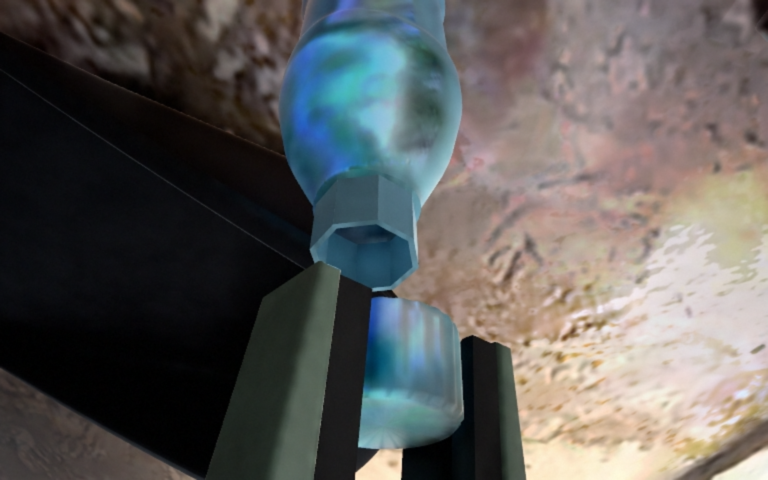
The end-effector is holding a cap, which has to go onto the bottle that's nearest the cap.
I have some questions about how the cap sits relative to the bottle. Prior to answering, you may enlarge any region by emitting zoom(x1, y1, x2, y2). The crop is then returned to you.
zoom(210, 140, 510, 440)
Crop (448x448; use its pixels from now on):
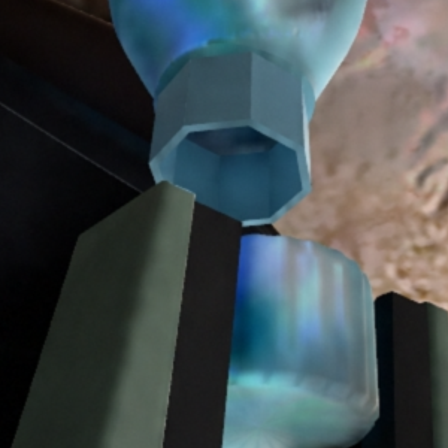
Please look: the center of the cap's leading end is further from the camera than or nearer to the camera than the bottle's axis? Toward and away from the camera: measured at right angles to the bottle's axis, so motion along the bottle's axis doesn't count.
Further
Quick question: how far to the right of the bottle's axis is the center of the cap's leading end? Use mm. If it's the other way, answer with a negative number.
5.0
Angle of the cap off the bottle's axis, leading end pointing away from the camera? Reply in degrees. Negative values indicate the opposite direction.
-7
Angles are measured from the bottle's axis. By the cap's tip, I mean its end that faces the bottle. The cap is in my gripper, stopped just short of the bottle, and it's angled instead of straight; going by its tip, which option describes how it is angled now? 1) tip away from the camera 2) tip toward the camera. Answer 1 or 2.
2
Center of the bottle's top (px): (231, 177)
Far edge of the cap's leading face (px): (258, 338)
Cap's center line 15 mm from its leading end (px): (259, 391)
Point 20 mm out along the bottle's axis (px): (227, 279)
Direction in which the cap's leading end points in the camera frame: [0.02, -0.79, 0.61]
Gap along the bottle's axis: 21.0 mm
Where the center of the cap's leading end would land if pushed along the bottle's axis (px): (262, 183)
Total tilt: 7 degrees
